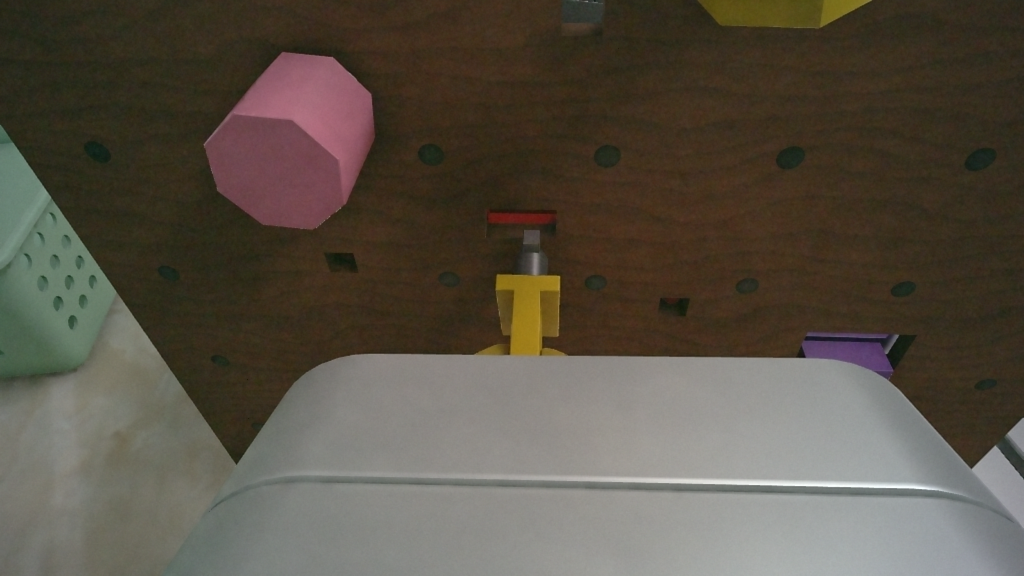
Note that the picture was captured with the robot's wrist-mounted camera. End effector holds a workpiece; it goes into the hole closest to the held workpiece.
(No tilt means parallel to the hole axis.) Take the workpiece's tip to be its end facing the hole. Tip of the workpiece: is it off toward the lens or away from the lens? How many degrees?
Toward the lens, 15°

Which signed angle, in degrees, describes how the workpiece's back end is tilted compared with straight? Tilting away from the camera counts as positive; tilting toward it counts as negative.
+15°

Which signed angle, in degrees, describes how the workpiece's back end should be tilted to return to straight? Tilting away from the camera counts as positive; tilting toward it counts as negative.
-15°

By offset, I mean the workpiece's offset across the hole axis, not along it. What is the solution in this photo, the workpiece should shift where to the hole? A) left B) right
A

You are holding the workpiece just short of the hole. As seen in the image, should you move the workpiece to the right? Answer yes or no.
No

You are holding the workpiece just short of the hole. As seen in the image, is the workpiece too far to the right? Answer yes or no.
Yes

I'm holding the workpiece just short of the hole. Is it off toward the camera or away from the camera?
It's off away from the camera.

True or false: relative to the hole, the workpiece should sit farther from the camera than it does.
False
